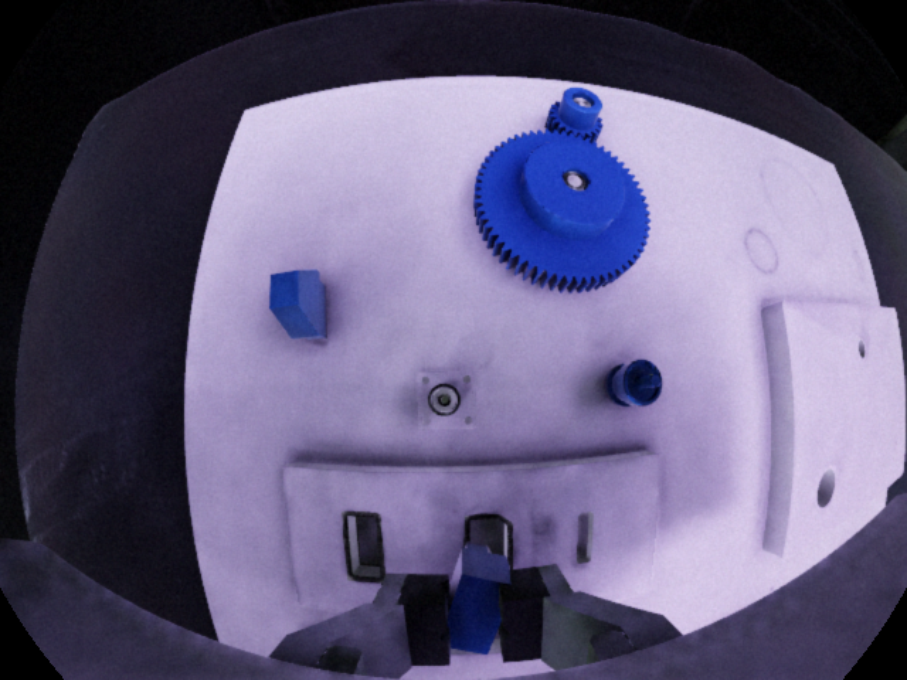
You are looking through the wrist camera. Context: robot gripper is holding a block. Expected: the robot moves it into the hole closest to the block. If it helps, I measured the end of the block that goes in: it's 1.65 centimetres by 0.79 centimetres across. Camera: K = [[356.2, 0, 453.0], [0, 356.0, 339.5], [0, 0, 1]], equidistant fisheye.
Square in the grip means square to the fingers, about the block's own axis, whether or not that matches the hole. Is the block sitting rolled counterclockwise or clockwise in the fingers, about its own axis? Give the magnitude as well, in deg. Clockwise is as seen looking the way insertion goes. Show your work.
Across its leading end, its midline runs from (458, 564) to (485, 570)
Square in the fingers, that would run from (458, 568) to (486, 566)
So it's rolled about 18° clockwise
Answer: 18 deg clockwise
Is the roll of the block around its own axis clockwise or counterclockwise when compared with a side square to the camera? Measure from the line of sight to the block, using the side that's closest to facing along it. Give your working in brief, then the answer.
Across its leading end, its midline runs from (458, 564) to (485, 570)
Square to the camera, that would run from (458, 568) to (486, 566)
So it's rolled about 18° clockwise
Answer: Clockwise
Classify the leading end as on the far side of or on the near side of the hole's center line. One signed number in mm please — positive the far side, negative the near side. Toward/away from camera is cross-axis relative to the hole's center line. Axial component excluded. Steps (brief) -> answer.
Leading end at (472, 567), hole at (488, 550)
Gap along the axis ≈ 2.7 mm
Pushed straight in, it lands at (471, 563)
Its miss has a component of 11.3 px to the far side
Scale that way ≈ 2.95 px/mm
Offset = 11.3 / 2.95 = 3.8 mm
Answer: 3.8
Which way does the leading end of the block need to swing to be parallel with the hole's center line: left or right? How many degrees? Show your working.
Leading end at (472, 567)
20 mm back along its center line: (474, 603)
If it were straight, that would be at (474, 602)
The difference has a component of 0.6 px left
At about 4.31 px/mm, that's 0.6 / 4.31 = 0.1 mm
Its rear end leans asin(0.1 / 20) = 0° that way
Answer: 0 deg
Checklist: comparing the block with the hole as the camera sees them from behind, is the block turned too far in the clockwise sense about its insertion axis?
Yes
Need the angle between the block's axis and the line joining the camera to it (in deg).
27
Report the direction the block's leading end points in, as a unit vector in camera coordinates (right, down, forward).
[0.03, 0.17, 0.98]
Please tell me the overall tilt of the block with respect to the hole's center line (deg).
0
